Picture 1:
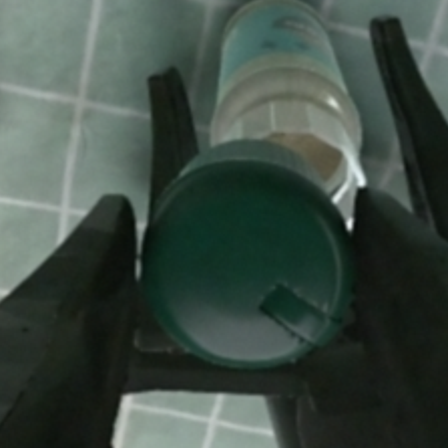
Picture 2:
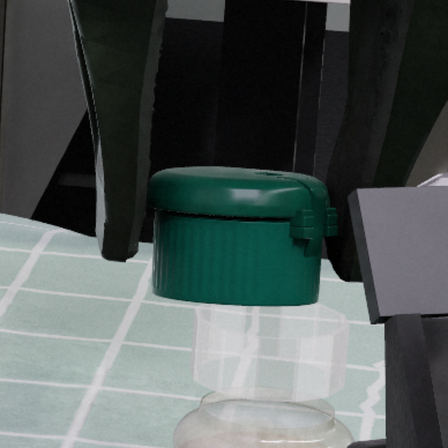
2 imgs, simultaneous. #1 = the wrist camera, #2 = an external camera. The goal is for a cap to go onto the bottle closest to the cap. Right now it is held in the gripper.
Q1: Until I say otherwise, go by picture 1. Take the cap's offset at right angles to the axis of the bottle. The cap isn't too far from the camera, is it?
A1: Yes, it is.
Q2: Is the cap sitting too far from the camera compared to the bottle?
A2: Yes
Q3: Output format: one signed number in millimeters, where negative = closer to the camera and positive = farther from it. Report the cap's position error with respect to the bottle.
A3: 2.1
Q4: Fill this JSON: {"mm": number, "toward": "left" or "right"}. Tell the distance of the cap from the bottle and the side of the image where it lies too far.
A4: {"mm": 8.2, "toward": "left"}
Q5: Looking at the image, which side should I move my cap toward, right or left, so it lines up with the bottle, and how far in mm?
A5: Right, 8.2 mm
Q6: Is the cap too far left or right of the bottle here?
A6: left
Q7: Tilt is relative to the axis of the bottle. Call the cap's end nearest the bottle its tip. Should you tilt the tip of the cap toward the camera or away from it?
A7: toward
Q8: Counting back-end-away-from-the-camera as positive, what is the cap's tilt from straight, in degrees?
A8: -10 degrees
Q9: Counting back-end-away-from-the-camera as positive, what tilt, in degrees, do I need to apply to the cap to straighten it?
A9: 10 degrees
